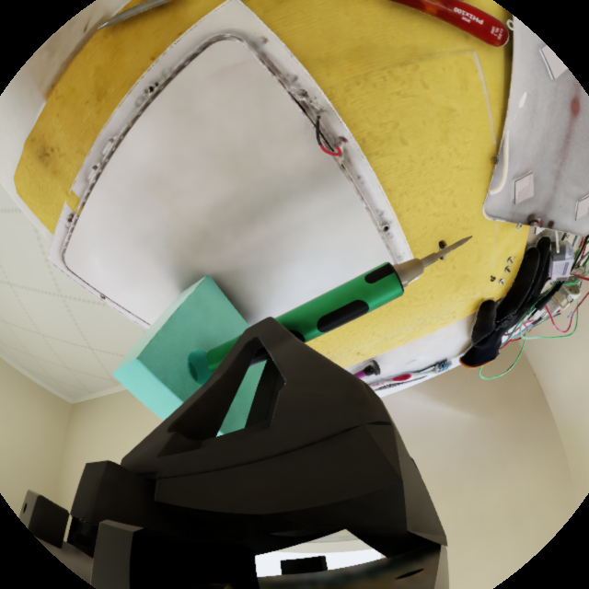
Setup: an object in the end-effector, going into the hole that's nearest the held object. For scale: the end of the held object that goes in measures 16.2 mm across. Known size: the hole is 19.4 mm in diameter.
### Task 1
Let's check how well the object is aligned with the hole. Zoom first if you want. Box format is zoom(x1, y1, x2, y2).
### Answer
zoom(140, 300, 320, 480)
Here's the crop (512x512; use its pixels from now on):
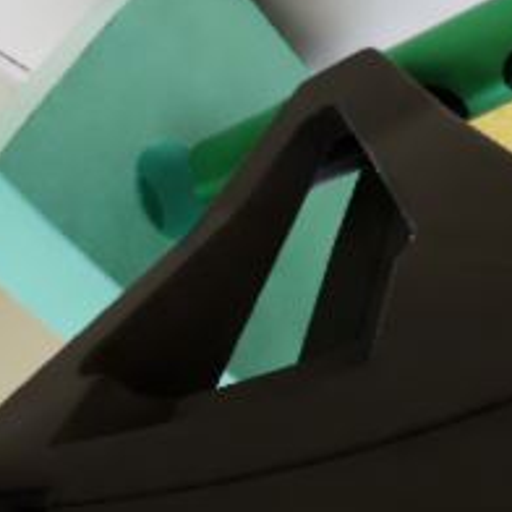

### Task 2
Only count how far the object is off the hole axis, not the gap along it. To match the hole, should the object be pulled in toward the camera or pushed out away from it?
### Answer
Pulled in

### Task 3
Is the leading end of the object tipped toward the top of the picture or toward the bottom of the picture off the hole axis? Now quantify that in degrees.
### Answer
down, 1 deg

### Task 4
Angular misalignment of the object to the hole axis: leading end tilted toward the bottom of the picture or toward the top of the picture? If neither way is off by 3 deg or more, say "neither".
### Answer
neither

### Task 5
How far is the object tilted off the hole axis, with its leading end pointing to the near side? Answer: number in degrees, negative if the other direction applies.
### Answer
6

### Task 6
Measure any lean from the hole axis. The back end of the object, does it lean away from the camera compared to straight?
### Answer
Yes
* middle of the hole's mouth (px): (177, 190)
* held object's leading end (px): (216, 181)
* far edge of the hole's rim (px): (210, 177)
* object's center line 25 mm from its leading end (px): (326, 131)
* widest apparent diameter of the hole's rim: 108 px
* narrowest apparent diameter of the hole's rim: 74 px
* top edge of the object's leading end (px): (198, 140)
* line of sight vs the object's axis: 54 deg

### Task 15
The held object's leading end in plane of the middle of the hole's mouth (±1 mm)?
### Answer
no
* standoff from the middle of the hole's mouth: 4.7 mm
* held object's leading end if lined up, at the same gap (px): (193, 184)
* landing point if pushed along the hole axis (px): (199, 187)
